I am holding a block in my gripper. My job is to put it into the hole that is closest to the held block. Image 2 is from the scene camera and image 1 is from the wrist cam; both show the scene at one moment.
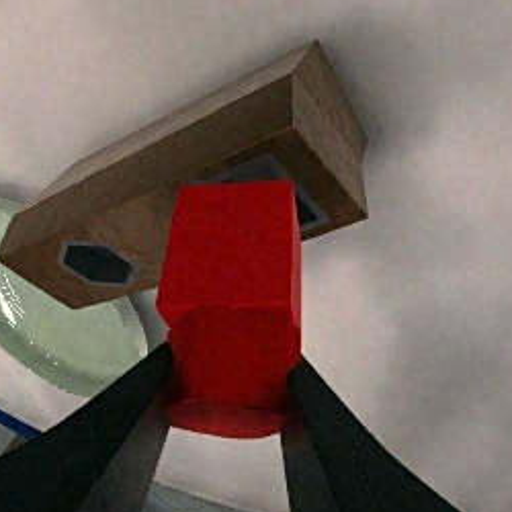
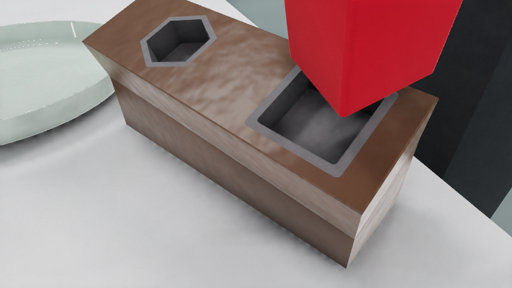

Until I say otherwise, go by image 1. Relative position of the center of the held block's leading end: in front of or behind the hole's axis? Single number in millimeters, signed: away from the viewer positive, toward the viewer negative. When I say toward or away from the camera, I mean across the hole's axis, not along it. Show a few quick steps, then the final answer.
Image 1: leading end at [243, 218], hole at [252, 209]
Image 2: leading end at [356, 63], hole at [319, 108]
Let g be the gap along the axis, d the offset away from image 1's camera, and s the offset to the right in image 1
s ≈ -2.5 mm
In image 1 it looks 2.8 mm out along the axis: 0.78 g + 0.62 d + 0.01 s = 2.8
In image 2 it looks 11.4 mm across the axis (right is positive): -0.95 d + 0.31 s = 11.4
Solving: g = 13.8 mm, d = -12.8 mm
Final answer: -12.8
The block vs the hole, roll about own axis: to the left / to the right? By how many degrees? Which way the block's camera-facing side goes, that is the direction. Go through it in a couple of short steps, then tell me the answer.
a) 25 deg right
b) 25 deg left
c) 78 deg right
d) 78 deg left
Across its leading end, its midline runs from [190, 220] to [297, 215]
Matched to the hole, that would run from [201, 234] to [289, 200]
So it's rolled about 25° to the right
Final answer: a
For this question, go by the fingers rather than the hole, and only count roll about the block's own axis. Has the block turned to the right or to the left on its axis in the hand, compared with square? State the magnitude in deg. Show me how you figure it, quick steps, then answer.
Across its leading end, its midline runs from [190, 220] to [297, 215]
Square in the fingers, that would run from [189, 214] to [297, 222]
So it's rolled about 12° to the left
Final answer: 12 deg left
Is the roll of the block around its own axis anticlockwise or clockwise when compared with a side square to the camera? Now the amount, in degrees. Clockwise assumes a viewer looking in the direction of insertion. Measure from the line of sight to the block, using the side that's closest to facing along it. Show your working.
Across its leading end, its midline runs from [190, 220] to [297, 215]
Square to the camera, that would run from [189, 213] to [297, 222]
So it's rolled about 13° anticlockwise
Final answer: 13 deg anticlockwise
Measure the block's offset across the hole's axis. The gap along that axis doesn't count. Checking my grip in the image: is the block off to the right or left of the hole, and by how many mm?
Left, 2.5 mm
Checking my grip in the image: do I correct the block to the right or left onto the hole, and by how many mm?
Right, 2.5 mm
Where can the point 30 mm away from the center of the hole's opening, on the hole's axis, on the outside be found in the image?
[245, 290]
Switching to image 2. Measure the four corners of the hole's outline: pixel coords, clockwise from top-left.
[307, 63], [386, 96], [334, 165], [255, 120]
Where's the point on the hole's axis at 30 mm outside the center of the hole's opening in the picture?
[318, 37]
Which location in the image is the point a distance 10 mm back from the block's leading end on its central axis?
[360, 36]
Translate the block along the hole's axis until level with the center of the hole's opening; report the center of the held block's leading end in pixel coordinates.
[353, 92]
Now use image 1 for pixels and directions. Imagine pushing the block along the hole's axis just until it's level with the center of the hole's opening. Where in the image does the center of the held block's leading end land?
[246, 182]
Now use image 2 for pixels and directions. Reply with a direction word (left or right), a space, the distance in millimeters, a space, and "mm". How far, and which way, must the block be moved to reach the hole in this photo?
left 10.8 mm
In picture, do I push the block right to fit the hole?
No
